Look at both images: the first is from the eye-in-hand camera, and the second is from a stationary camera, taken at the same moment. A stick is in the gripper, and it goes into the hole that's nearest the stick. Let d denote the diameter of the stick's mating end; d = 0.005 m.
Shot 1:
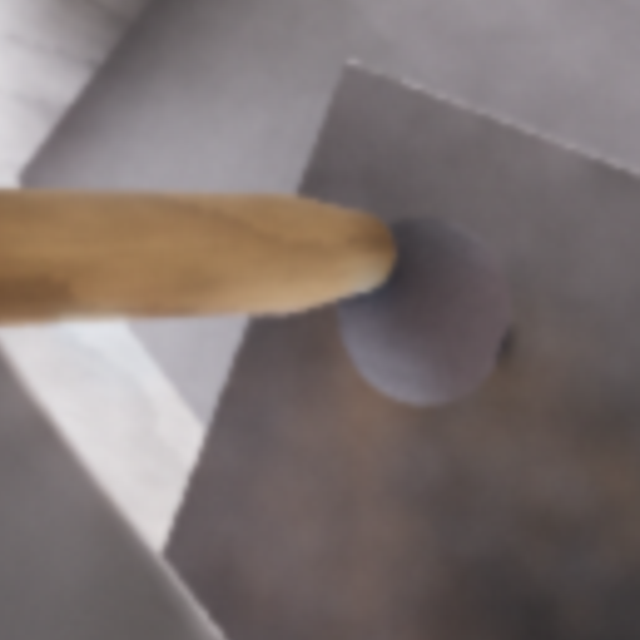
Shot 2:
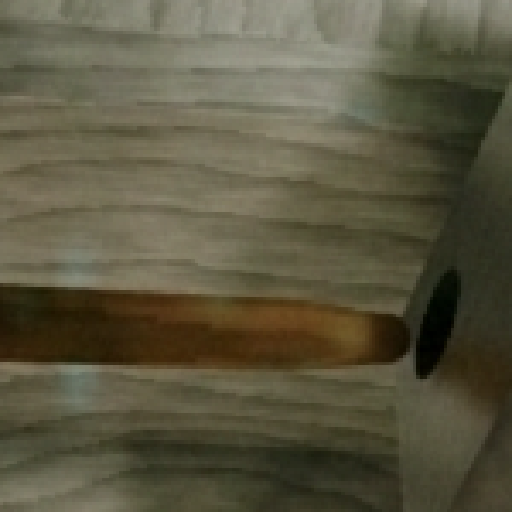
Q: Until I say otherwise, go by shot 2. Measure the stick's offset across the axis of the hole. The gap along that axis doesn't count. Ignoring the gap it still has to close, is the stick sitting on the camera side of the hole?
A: No
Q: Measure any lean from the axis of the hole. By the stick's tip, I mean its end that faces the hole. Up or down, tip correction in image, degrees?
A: Down 13°
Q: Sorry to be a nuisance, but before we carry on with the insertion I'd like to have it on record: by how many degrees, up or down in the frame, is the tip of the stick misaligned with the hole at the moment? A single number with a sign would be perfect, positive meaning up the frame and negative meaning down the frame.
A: +13°
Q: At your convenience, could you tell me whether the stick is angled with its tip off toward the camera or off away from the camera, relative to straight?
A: Away
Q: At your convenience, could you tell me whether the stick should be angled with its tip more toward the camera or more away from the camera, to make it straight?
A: Toward
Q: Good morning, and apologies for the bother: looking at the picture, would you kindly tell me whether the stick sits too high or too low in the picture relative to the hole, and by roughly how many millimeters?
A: Too low, by 1.7 mm
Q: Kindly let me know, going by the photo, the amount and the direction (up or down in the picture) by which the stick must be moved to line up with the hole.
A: Up, 1.7 mm
